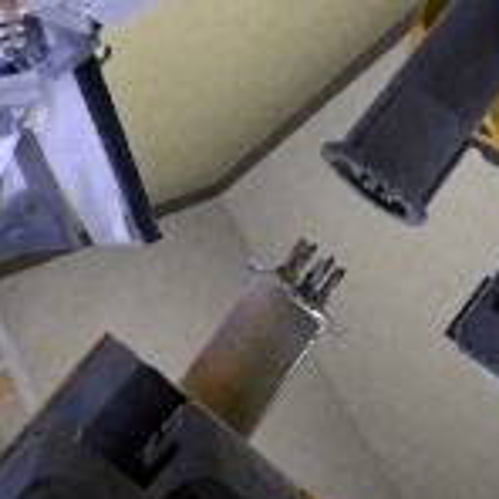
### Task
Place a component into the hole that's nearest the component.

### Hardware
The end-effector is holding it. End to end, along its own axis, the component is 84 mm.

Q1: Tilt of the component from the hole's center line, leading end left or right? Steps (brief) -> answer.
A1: Leading end at (324, 254)
30 mm back along its center line: (252, 354)
If it were straight, that would be at (249, 352)
The difference has a component of 4.2 px right
At about 4.3 px/mm, that's 4.2 / 4.3 = 1.0 mm
Its rear end leans asin(1.0 / 30) = 2° that way, so its leading end points left
So: left
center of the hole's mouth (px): (369, 188)
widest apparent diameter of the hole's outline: 91 px
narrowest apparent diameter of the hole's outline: 19 px
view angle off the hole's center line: 78°
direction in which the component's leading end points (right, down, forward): [0.62, -0.74, 0.27]
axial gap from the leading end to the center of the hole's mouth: 18.2 mm
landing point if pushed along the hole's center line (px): (366, 198)
